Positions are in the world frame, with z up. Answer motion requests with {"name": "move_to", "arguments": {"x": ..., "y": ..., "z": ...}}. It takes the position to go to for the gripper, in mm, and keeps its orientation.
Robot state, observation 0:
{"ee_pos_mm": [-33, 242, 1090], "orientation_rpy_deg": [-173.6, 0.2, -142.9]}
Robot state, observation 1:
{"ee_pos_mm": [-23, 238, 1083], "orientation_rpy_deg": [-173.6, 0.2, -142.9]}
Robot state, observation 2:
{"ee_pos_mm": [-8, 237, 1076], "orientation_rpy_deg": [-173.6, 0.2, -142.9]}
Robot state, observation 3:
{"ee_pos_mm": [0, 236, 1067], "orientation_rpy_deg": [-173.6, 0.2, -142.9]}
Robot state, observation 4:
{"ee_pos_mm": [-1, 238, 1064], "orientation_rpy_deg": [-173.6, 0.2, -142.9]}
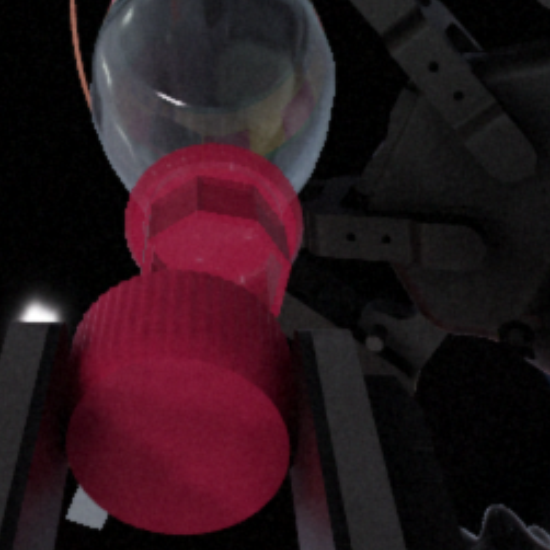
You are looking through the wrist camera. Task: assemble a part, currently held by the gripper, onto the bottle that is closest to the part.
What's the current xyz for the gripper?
[-1, 238, 1064]

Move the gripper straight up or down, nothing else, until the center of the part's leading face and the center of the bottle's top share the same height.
{"name": "move_to", "arguments": {"x": -1, "y": 238, "z": 1043}}

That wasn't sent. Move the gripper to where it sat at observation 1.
{"name": "move_to", "arguments": {"x": -23, "y": 238, "z": 1083}}

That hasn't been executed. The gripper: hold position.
{"name": "move_to", "arguments": {"x": -1, "y": 238, "z": 1064}}
